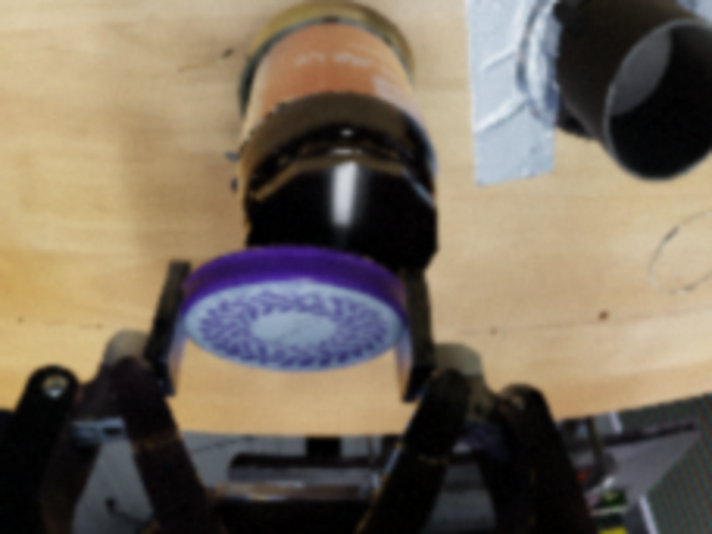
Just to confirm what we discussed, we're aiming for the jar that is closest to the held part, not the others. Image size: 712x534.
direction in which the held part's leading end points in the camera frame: [0.04, -0.76, 0.65]
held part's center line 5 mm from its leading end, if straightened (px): [293, 318]
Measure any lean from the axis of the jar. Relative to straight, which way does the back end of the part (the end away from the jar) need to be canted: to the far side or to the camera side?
Camera side
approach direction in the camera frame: [0.04, -0.55, 0.84]
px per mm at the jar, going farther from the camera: 2.5
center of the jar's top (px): [342, 246]
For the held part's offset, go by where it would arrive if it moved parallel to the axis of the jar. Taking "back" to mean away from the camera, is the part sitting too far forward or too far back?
too far back
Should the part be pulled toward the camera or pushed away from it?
pulled
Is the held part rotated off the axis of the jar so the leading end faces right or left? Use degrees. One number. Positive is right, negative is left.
+1
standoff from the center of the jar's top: 1.6 cm
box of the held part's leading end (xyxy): [180, 244, 407, 348]
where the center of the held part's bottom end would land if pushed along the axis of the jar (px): [294, 269]
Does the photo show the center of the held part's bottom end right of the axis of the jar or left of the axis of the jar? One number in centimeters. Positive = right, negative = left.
-1.5
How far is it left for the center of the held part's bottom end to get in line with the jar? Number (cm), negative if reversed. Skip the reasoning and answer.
-1.5
